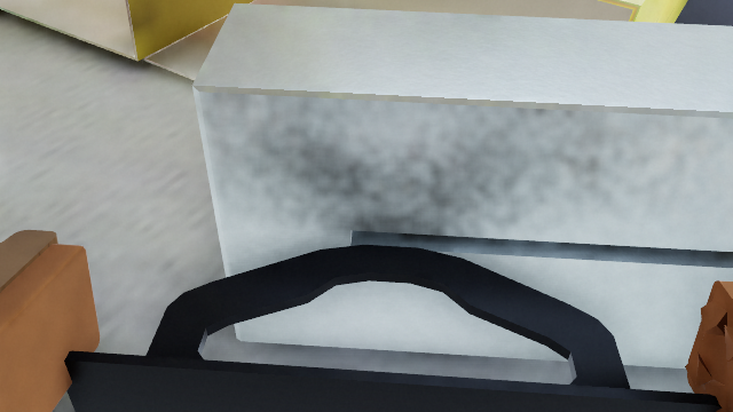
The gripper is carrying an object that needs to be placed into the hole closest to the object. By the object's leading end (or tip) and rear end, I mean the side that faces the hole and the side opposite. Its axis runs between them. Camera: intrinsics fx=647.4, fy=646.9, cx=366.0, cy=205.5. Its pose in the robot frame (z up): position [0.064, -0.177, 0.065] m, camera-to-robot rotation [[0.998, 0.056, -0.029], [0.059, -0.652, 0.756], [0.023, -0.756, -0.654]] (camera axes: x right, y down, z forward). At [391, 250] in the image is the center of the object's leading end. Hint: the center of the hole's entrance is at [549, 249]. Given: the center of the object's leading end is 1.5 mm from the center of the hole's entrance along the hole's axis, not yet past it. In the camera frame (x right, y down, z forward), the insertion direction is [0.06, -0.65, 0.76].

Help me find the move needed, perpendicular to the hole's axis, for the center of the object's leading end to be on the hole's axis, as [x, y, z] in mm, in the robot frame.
[20.4, 0.0, 0.3]
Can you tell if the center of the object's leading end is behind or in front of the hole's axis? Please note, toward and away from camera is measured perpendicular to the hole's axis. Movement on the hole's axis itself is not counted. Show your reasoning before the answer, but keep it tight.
Leading end at [391, 250], hole at [549, 249]
Gap along the axis ≈ 1.5 mm
Pushed straight in, it lands at [391, 242]
Its miss has a component of 19.8 px toward the viewer
Scale that way ≈ 5.52 px/mm
Offset = 19.8 / 5.52 = 3.6 mm
Answer: in front
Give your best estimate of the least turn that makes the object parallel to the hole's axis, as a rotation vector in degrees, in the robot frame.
[4, 0, 1]
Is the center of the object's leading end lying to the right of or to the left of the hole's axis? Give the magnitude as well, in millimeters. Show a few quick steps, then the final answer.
Leading end at [391, 250], hole at [549, 249]
Gap along the axis ≈ 1.5 mm
Pushed straight in, it lands at [391, 242]
Its miss has a component of 156.8 px to the left
Scale that way ≈ 7.8 px/mm
Offset = 156.8 / 7.8 = 20.1 mm
Answer: left, 20.1 mm
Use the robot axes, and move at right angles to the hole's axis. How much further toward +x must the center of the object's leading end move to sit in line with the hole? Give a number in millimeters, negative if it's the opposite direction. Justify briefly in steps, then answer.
Move to the right ≈ 20.1 mm, along [0.98, 0.00, 0.19]
Move away from the viewer ≈ 3.6 mm, along [0.19, 0.00, -0.98]
x: 20.1 × 0.98 + 3.6 × 0.19 = 20.4 mm
Answer: 20.4
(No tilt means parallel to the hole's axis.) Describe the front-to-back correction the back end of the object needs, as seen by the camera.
Leaning away from the camera
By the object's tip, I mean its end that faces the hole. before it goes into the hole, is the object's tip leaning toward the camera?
no
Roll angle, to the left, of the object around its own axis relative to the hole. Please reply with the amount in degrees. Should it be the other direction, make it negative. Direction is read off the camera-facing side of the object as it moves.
0
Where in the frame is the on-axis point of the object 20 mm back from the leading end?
[384, 375]
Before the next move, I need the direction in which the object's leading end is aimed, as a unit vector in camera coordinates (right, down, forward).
[0.07, -0.60, 0.80]
